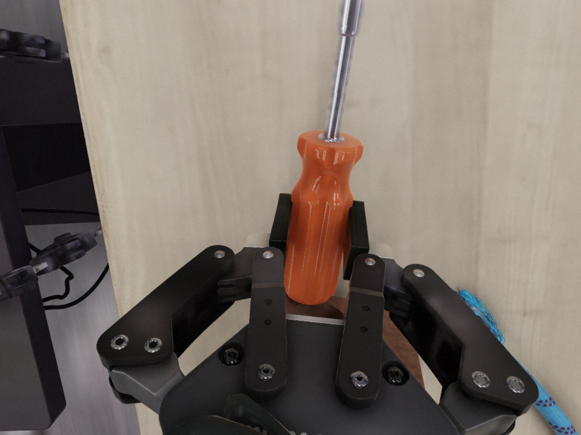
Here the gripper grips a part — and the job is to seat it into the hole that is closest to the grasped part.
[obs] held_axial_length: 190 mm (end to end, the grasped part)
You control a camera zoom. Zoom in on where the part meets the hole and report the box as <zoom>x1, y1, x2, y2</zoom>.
<zoom>210, 125, 520, 435</zoom>
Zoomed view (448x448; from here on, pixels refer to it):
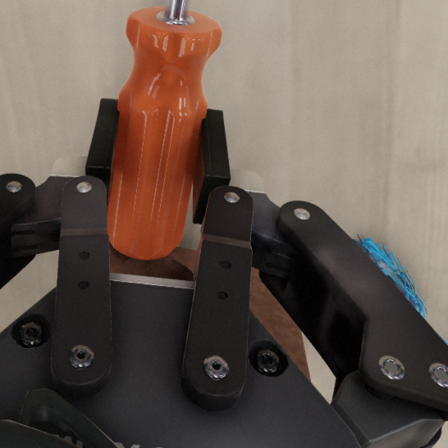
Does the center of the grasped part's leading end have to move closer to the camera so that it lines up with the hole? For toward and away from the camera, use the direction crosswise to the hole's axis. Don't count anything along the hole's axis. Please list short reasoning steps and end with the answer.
Leading end at [141, 240], hole at [159, 292]
Gap along the axis ≈ 3.9 mm
Pushed straight in, it lands at [139, 248]
Its miss has a component of 34.7 px farther from the camera
Scale that way ≈ 2.04 px/mm
Offset = 34.7 / 2.04 = 17.0 mm
=> yes
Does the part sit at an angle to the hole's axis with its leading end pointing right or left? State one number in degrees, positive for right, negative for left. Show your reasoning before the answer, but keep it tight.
Leading end at [141, 240]
50 mm back along its center line: [159, 122]
If it were straight, that would be at [174, 134]
The difference has a component of 18.4 px left
At about 3.05 px/mm, that's 18.4 / 3.05 = 6.0 mm
Its rear end leans asin(6.0 / 50) = 7° that way, so its leading end points right
=> 7
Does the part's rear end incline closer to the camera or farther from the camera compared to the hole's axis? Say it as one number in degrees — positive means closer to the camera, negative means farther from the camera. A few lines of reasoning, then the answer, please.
If it were straight, the part would be seen about 45° from end-on
It's seen about 52° from end-on
Its rear end leans 52 - 45 = 7° farther from the camera, so its leading end points closer to the camera
=> -7
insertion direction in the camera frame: [-0.19, 0.80, 0.58]
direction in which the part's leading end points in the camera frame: [-0.10, 0.88, 0.46]
